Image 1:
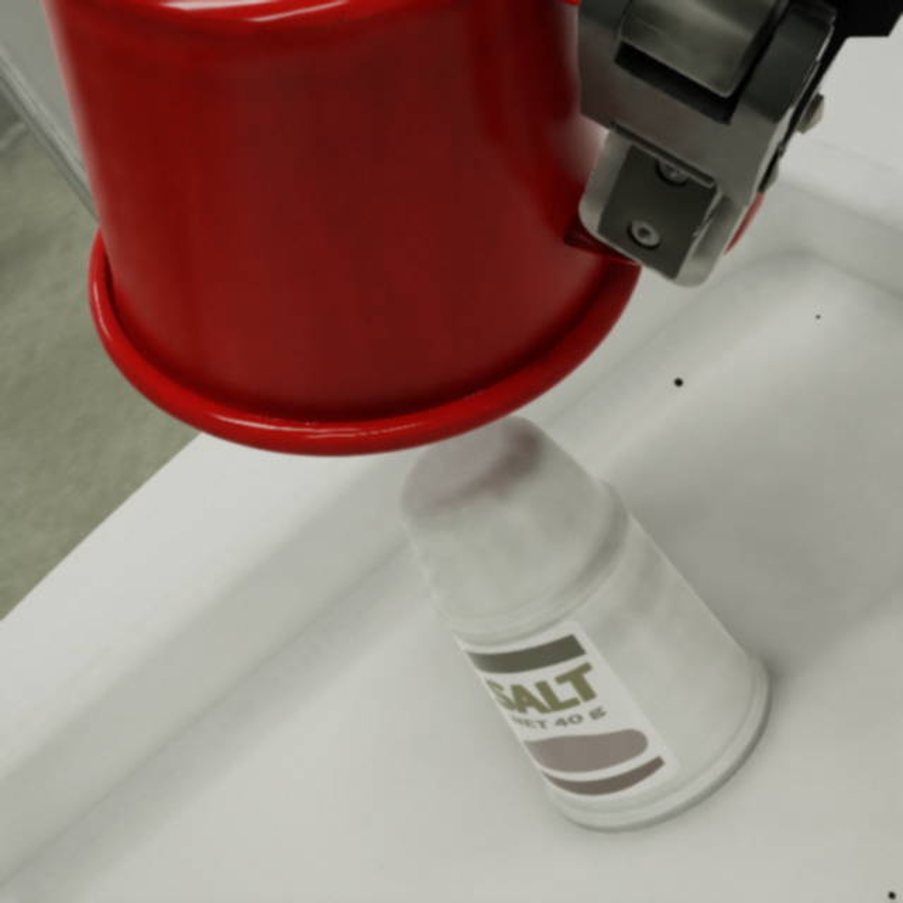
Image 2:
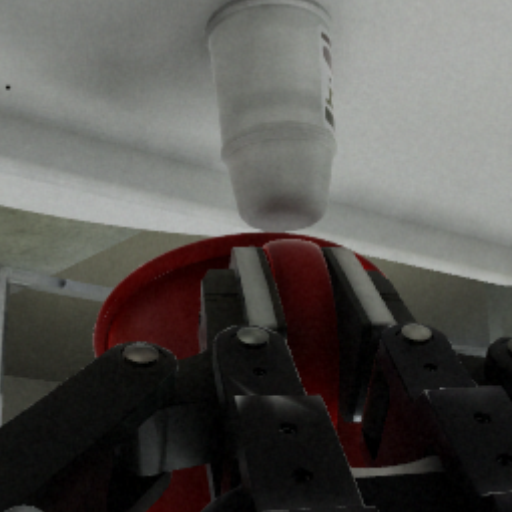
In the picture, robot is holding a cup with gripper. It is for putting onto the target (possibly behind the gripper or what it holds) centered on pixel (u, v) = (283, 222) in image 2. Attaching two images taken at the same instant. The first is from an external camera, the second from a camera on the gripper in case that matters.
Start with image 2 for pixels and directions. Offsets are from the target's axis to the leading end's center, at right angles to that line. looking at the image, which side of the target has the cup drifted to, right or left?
left
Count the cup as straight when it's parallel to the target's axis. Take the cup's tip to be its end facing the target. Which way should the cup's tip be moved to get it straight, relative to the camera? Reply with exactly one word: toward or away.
toward
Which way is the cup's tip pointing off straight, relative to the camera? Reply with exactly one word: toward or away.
away
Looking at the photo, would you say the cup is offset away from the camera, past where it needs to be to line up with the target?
Yes
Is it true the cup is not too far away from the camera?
No
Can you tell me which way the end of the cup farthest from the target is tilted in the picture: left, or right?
Right
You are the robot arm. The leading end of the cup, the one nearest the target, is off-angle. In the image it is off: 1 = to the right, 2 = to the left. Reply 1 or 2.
2
